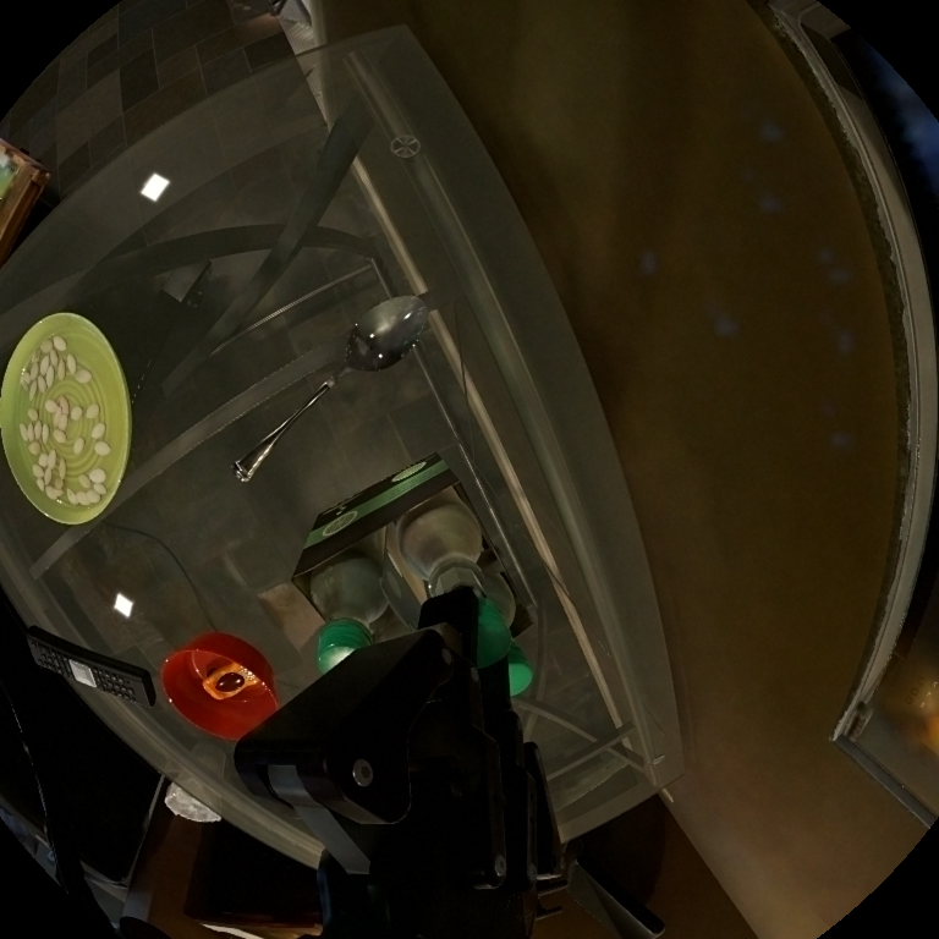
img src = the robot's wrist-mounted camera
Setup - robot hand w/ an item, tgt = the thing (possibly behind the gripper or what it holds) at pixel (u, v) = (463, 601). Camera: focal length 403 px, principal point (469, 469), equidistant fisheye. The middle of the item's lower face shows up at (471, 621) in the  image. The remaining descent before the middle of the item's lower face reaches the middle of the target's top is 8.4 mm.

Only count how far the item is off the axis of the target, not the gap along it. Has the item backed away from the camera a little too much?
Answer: Yes
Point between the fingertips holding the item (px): (464, 622)
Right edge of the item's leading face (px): (500, 610)
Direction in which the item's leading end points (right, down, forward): [-0.22, -0.30, 0.93]
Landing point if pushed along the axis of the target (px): (467, 610)
